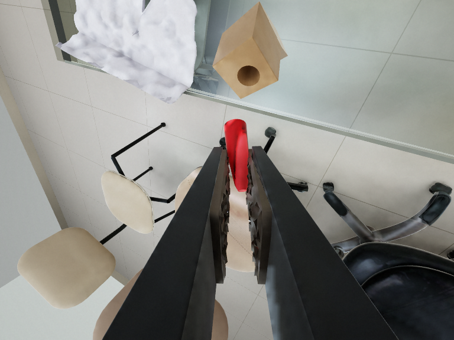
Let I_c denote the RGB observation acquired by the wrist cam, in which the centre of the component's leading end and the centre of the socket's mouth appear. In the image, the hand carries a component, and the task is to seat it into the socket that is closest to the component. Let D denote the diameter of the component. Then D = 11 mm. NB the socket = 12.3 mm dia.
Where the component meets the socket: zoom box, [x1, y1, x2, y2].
[150, 60, 330, 240]
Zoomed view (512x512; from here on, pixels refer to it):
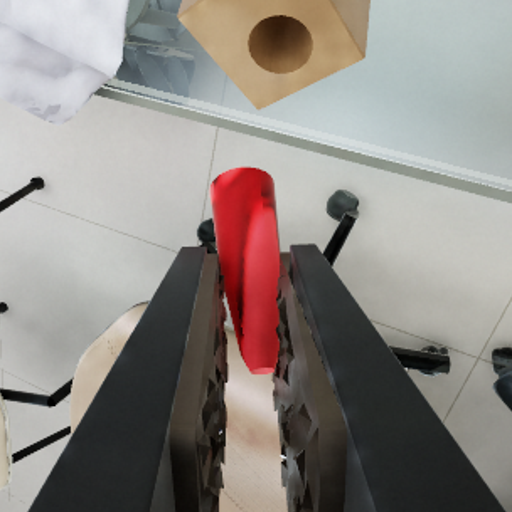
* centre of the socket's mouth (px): (280, 46)
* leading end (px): (242, 188)
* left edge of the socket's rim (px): (248, 40)
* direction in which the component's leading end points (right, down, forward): [-0.07, -0.91, 0.40]
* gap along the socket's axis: 0.0326 m
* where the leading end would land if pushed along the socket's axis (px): (268, 53)
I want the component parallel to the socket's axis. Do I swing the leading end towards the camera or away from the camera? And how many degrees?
towards, 2 deg
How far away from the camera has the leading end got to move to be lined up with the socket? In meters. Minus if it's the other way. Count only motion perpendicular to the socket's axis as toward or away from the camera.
-0.0019
